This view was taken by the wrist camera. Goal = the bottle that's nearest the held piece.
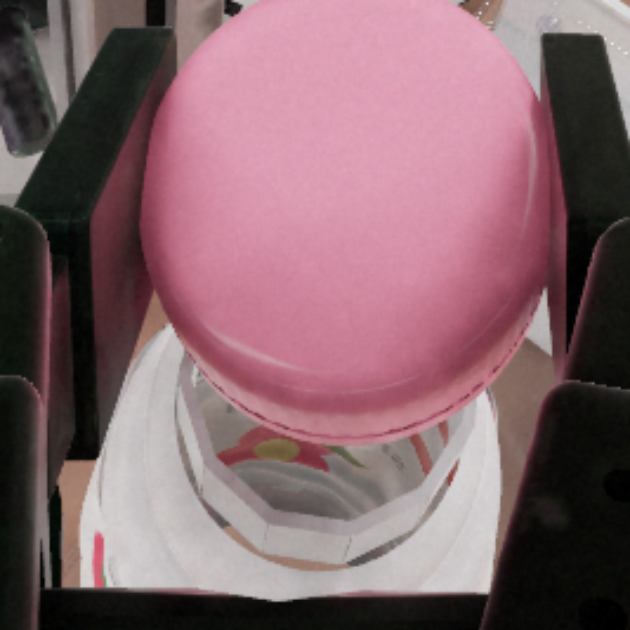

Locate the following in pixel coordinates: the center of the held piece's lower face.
(354, 219)
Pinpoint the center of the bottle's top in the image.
(332, 359)
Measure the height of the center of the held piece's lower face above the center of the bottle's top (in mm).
29 mm
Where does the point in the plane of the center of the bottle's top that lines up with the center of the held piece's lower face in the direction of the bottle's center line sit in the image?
(331, 318)
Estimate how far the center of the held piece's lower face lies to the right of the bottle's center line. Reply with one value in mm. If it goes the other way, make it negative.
-1
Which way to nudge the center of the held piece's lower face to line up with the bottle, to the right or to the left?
Right
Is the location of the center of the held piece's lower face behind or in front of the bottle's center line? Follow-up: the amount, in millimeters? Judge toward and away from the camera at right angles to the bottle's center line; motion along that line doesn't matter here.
Behind, 4 mm
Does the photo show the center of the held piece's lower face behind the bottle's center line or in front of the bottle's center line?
Behind
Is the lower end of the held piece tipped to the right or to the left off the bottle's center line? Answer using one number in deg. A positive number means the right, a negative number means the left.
7
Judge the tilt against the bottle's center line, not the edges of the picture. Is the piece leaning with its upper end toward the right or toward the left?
Its upper end is leaning toward the left.
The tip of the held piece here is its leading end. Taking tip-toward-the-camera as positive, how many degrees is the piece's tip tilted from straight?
-7 degrees
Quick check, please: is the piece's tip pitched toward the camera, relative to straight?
No
